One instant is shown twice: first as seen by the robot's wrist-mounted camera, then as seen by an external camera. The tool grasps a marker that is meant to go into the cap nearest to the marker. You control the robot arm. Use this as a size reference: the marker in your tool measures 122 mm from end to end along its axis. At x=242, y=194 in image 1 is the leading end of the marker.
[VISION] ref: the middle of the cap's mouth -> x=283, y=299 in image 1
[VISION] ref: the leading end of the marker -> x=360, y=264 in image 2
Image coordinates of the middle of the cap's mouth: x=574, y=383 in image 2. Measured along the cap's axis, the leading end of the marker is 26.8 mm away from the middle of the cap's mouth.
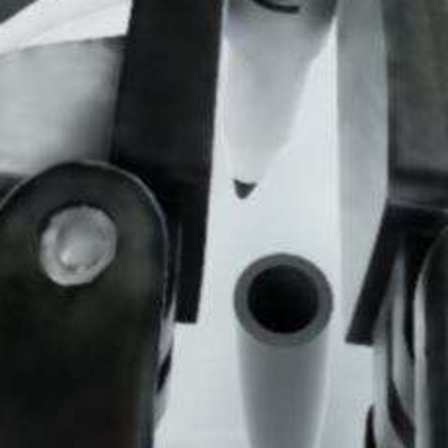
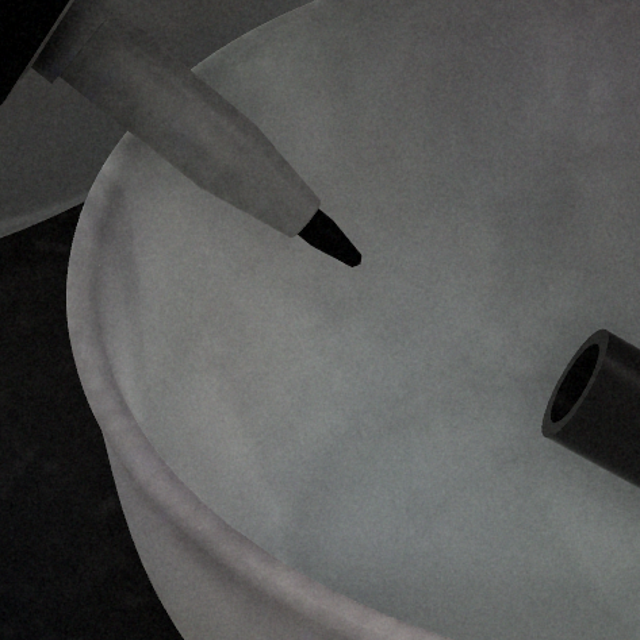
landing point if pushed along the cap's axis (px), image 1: x=245, y=323
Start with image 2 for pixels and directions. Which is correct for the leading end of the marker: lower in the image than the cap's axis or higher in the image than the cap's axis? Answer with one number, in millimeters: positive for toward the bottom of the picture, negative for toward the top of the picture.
+0.1
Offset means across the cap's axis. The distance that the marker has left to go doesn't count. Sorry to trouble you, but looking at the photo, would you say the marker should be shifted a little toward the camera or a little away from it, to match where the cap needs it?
away
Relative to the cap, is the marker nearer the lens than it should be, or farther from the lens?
Nearer
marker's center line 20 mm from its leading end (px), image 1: x=260, y=102
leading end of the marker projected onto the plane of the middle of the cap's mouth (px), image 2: x=587, y=391
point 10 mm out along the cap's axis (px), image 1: x=283, y=253
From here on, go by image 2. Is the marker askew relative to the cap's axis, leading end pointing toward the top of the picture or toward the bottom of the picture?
down
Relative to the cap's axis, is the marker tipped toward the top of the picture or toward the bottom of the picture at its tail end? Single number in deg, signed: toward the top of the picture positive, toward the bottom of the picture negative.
+10
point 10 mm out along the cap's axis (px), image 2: x=493, y=337
